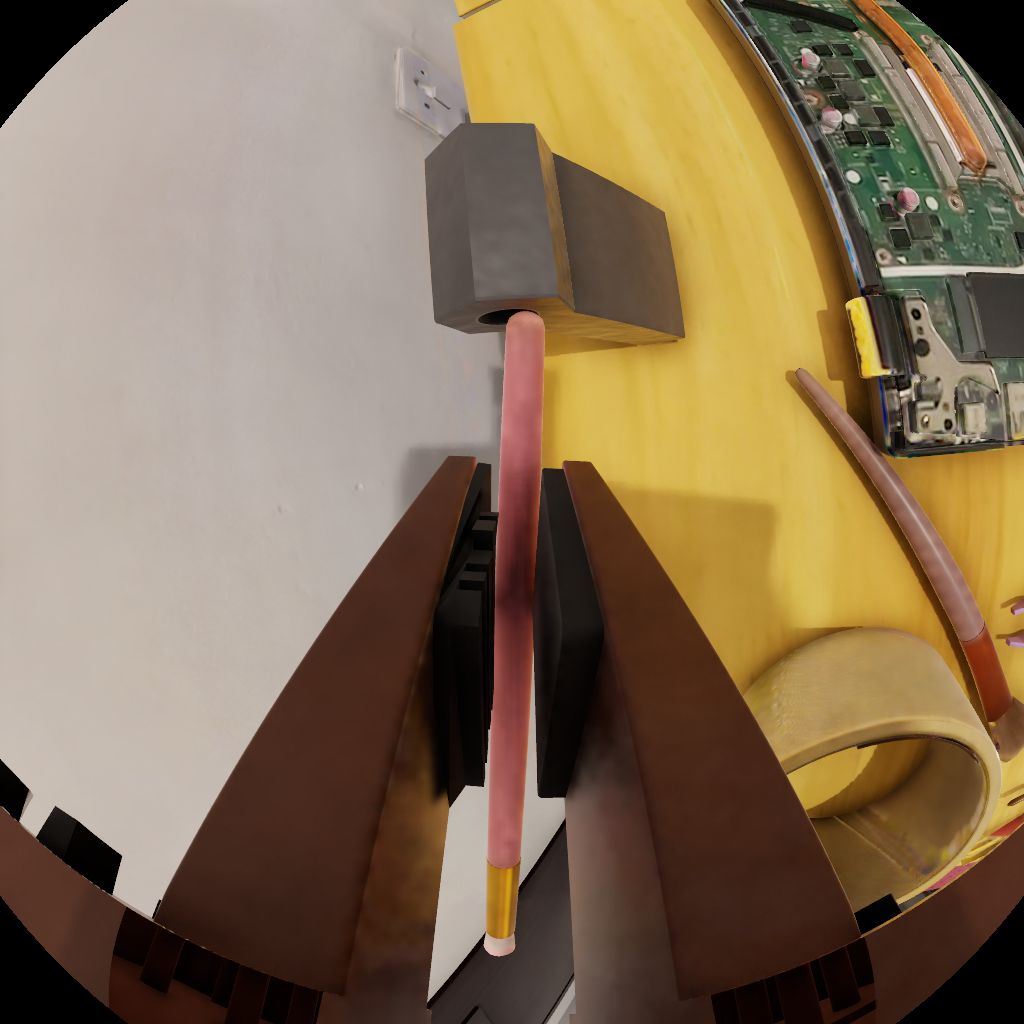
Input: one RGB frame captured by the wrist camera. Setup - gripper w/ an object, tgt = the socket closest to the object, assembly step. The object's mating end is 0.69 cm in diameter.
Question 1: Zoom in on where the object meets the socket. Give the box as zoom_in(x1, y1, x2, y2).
zoom_in(420, 250, 620, 450)
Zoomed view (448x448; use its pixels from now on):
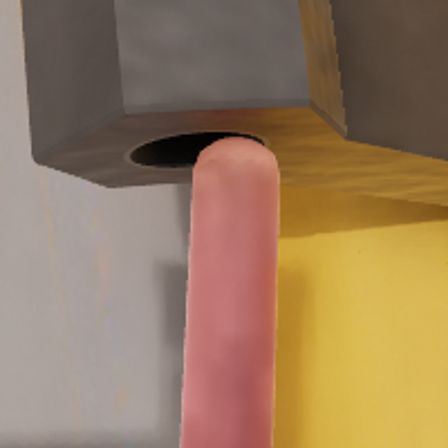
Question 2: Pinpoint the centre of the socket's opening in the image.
(197, 150)
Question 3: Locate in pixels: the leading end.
(237, 143)
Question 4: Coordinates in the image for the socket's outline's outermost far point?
(199, 166)
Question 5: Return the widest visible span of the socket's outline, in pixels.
135 px
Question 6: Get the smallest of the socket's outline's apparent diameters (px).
33 px
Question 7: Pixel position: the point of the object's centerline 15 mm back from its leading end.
(231, 322)
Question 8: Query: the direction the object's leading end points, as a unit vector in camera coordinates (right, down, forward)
[0.04, -1.00, -0.04]
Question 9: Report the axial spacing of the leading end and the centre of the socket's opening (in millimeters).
1.4 mm
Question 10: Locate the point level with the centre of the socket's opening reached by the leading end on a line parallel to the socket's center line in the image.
(235, 127)
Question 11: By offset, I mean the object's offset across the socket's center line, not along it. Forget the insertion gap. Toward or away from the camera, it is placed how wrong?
Too much toward the camera
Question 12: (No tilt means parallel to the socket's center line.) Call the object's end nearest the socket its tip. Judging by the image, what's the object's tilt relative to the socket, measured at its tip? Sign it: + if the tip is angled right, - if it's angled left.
7°
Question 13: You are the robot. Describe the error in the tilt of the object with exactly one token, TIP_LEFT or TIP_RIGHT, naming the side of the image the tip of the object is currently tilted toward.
TIP_RIGHT
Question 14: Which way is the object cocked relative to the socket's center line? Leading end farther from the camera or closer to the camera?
Farther
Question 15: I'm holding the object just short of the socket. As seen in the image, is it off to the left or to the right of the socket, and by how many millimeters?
To the right, 3.4 mm
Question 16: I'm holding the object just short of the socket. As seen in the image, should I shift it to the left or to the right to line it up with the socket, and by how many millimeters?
To the left, 3.4 mm
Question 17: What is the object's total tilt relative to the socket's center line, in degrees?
11°
